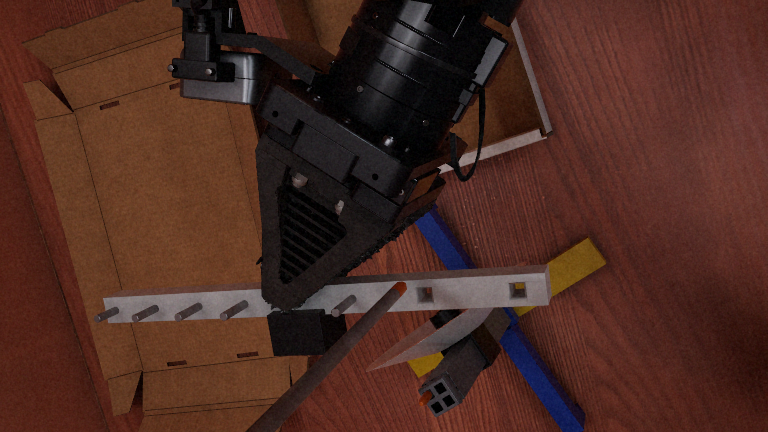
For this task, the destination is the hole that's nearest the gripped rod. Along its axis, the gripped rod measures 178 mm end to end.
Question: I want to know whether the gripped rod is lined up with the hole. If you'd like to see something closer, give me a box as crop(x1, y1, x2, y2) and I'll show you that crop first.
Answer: crop(360, 240, 460, 340)
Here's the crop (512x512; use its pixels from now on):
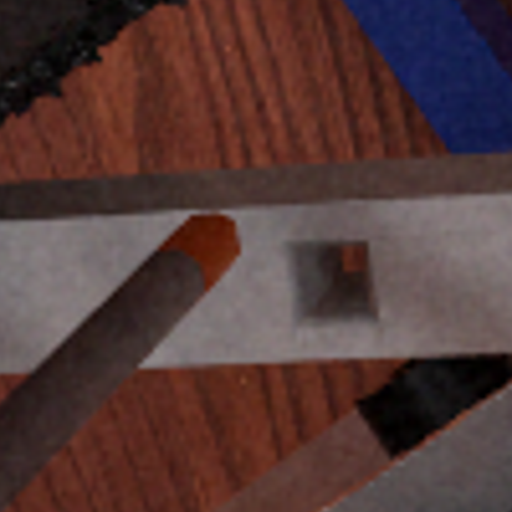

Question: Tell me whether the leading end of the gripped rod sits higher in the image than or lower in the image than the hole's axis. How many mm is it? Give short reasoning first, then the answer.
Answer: Leading end at (223, 229), hole at (331, 283)
Gap along the axis ≈ 14.6 mm
Pushed straight in, it lands at (273, 184)
Its miss has a component of 93.6 px up in the image
Scale that way ≈ 11.43 px/mm
Offset = 93.6 / 11.43 = 8.2 mm
Answer: 8.2 mm higher
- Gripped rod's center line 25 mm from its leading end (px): (130, 324)
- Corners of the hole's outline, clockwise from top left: (290, 249), (362, 244), (372, 317), (300, 321)
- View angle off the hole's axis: 22°
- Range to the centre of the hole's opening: 29.9 cm
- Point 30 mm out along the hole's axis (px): (228, 390)
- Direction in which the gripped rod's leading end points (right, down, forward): [0.30, -0.19, 0.93]
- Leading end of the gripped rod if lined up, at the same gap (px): (283, 332)
